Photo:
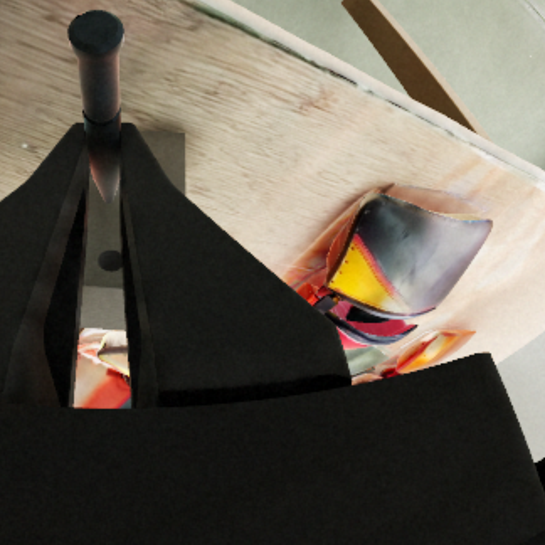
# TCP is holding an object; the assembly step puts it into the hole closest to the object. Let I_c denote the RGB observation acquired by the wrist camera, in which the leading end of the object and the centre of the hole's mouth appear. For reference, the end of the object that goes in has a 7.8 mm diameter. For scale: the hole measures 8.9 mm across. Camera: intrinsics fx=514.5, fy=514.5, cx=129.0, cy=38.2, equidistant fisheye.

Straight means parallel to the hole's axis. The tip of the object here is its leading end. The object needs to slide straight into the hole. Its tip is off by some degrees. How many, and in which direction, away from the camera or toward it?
21 degrees, away from the camera.
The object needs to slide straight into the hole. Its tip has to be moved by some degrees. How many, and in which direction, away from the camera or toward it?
21 degrees, toward the camera.
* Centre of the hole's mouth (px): (111, 260)
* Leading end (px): (108, 198)
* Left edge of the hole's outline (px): (97, 261)
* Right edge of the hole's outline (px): (124, 260)
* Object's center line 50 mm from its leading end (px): (102, 114)
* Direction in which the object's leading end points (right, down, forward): [-0.01, 0.61, 0.79]
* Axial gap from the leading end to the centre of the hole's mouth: 32.9 mm
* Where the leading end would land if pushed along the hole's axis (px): (110, 260)
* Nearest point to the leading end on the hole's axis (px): (108, 198)
